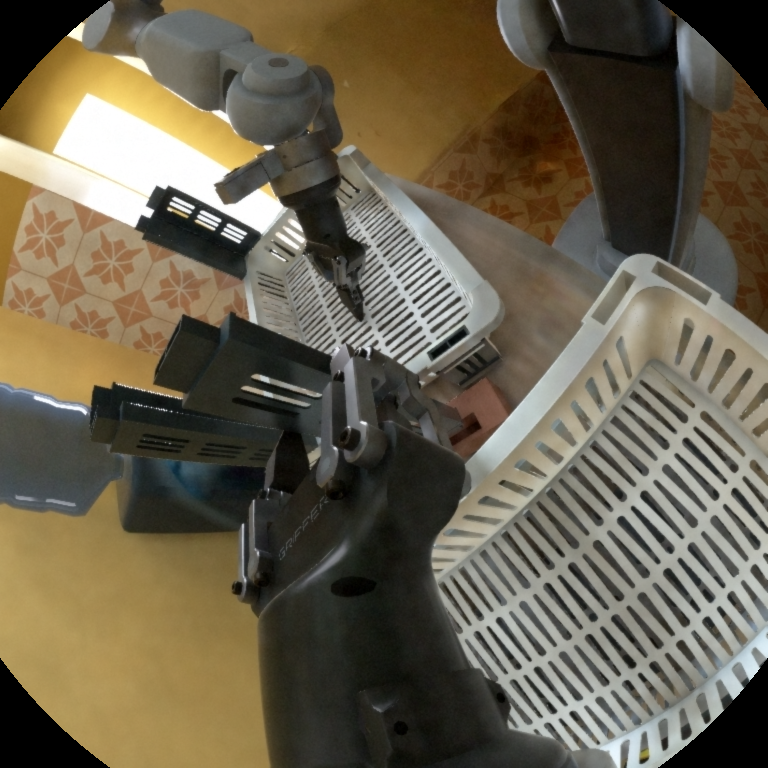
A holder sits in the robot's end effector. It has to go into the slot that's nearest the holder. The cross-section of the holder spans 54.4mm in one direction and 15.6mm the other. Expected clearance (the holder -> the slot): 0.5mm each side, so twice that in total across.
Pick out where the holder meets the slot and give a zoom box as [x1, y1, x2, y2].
[220, 300, 510, 590]
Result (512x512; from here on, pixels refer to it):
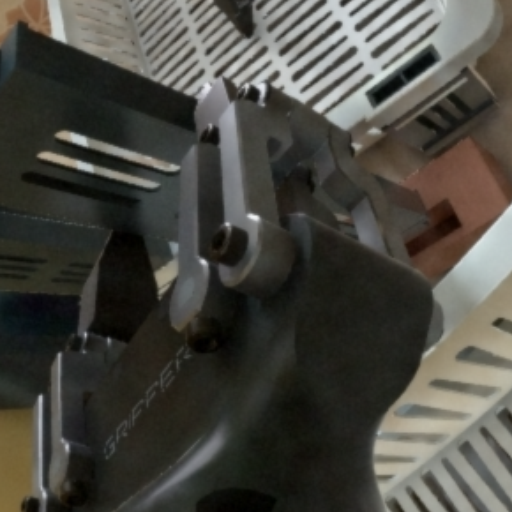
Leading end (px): (395, 236)
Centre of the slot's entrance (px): (409, 240)
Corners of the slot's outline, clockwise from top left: (360, 252), (447, 197), (462, 225), (373, 280)
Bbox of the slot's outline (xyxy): [360, 197, 462, 280]
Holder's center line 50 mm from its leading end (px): (340, 222)

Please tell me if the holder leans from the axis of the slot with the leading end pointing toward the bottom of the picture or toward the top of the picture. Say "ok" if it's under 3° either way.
ok

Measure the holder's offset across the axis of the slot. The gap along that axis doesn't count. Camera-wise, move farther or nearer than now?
Nearer

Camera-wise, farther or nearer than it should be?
Farther

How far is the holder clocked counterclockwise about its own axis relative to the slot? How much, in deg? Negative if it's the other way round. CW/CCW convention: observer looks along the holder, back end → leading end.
-2.0

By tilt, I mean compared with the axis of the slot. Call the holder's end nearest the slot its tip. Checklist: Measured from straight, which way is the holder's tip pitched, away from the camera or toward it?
The tip is pitched 4.8° toward the camera.

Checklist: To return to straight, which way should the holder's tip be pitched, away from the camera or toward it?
The tip should be pitched 4.8° away from the camera.
